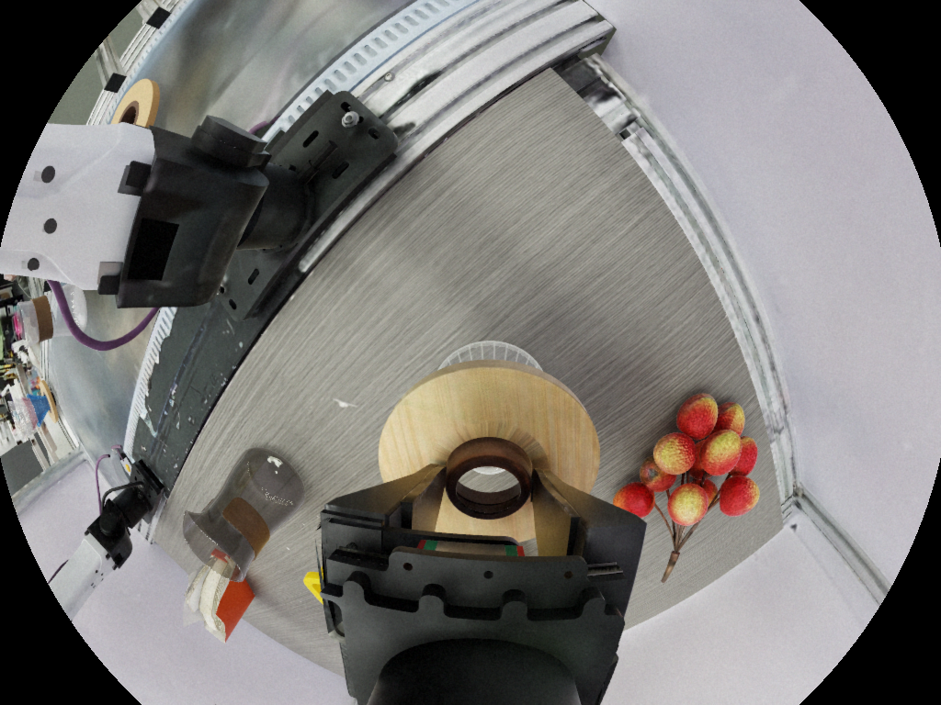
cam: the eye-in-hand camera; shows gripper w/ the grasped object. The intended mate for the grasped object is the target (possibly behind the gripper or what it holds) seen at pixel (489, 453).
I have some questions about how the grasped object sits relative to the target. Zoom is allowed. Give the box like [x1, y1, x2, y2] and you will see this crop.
[320, 290, 600, 570]
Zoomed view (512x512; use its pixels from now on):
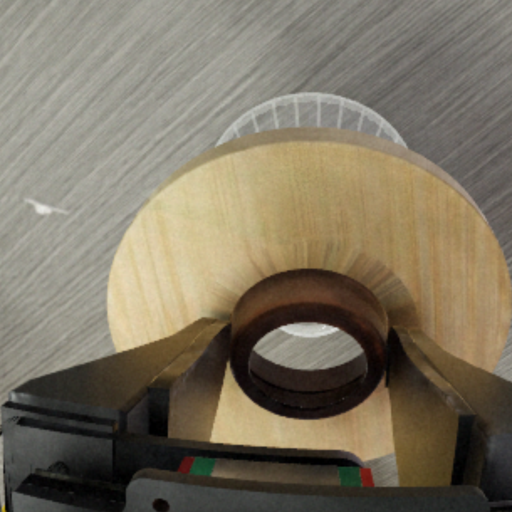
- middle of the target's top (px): (310, 299)
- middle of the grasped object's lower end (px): (309, 312)
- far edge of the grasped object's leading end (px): (307, 443)
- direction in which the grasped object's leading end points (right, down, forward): [0.06, -0.29, 0.96]
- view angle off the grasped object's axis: 35°
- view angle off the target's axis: 35°
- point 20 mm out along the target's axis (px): (310, 335)
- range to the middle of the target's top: 20.3 cm
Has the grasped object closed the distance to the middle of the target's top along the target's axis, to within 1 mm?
no
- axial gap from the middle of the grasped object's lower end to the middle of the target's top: 13.1 mm
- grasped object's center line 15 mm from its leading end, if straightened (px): (308, 342)
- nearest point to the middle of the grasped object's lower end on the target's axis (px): (310, 322)
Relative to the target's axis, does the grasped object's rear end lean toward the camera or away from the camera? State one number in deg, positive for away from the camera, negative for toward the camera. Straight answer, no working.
-1
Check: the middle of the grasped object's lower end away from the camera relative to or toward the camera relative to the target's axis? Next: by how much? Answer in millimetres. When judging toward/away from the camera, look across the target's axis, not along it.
toward, 4.0 mm
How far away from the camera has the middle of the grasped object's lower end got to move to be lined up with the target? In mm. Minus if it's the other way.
4.0
